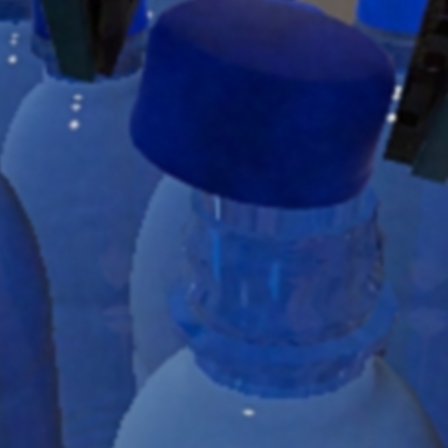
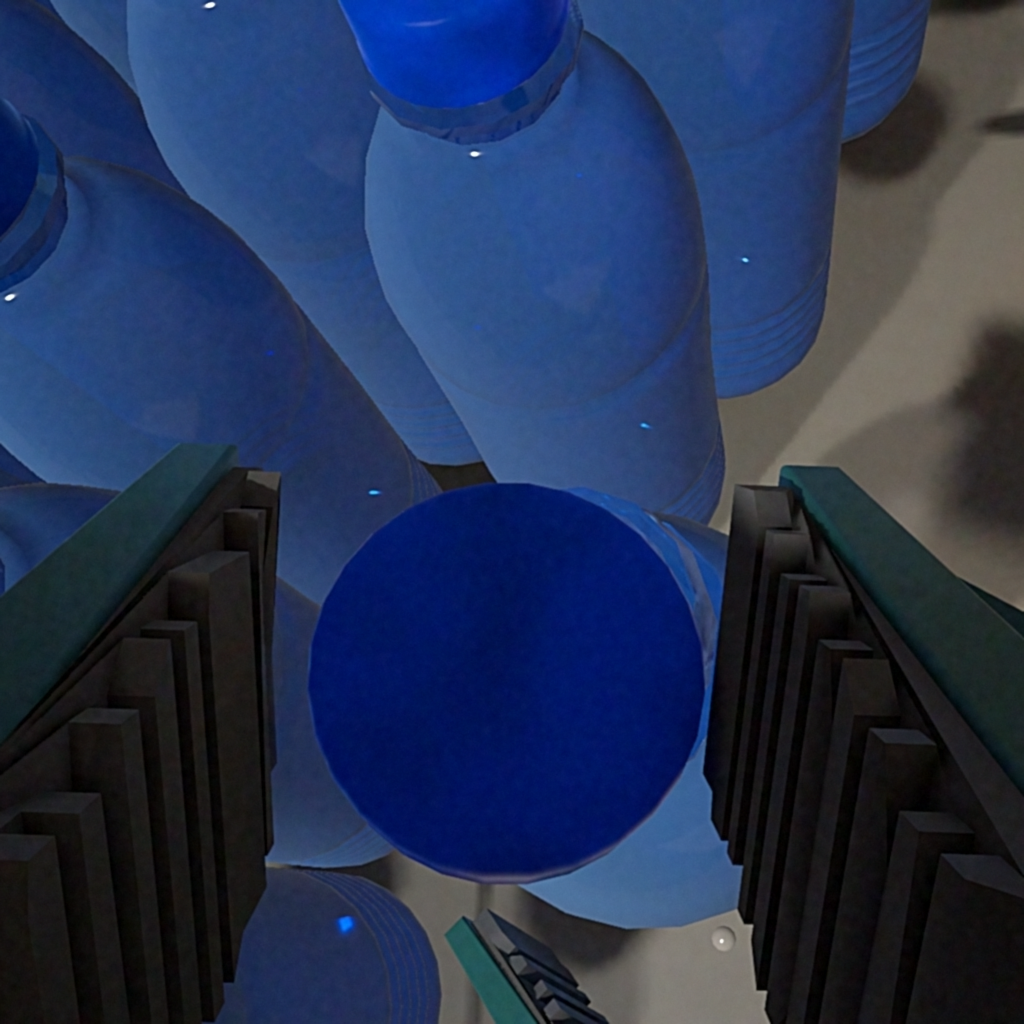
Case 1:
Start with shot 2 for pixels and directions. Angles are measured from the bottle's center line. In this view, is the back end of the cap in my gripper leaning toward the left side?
No
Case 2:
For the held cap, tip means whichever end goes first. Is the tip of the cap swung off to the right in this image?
No.
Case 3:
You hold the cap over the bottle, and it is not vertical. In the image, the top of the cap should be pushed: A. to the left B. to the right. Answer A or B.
A
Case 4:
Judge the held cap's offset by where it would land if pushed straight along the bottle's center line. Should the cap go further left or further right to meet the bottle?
right
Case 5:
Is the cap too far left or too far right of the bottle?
left
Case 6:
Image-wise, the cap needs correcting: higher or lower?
Higher
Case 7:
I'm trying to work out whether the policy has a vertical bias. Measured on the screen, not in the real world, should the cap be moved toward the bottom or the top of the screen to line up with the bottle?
Top
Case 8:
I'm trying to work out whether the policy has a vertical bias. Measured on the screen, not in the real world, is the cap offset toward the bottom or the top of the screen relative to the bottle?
Bottom
